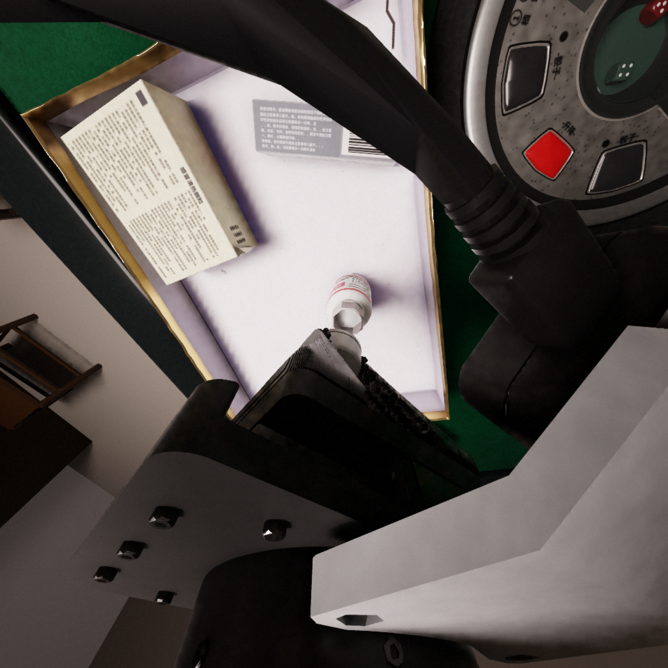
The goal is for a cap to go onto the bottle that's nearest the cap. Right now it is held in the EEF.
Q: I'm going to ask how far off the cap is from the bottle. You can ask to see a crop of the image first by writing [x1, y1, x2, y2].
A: [270, 250, 400, 380]
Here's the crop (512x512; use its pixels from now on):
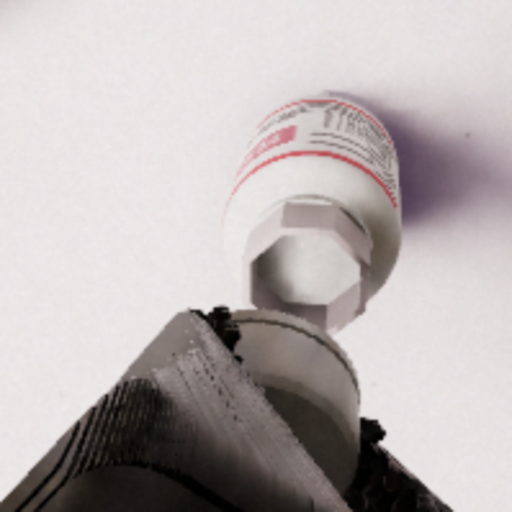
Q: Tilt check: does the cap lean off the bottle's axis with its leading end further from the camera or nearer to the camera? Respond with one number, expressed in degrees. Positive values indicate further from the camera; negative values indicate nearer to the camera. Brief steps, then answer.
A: If it were straight, the cap would be seen about 35° from end-on
It's seen about 40° from end-on
Its tail end leans 40 - 35 = 5° further from the camera, so its leading end points nearer to the camera
Final answer: -5
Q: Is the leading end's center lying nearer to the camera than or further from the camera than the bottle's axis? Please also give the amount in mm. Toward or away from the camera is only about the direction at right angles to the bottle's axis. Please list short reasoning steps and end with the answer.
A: Leading end at [258, 390], bottle at [304, 285]
Gap along the axis ≈ 38.0 mm
Pushed straight on, it lands at [279, 272]
Its miss has a component of 9.2 px nearer to the camera
Scale that way ≈ 4.86 px/mm
Offset = 9.2 / 4.86 = 1.9 mm
Final answer: nearer, 1.9 mm
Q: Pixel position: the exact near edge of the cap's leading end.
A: [269, 307]
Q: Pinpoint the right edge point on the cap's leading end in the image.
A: [359, 403]
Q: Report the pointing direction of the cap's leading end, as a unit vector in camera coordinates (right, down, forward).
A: [0.08, -0.58, 0.81]
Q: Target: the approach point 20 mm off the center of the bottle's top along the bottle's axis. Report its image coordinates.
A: [297, 342]
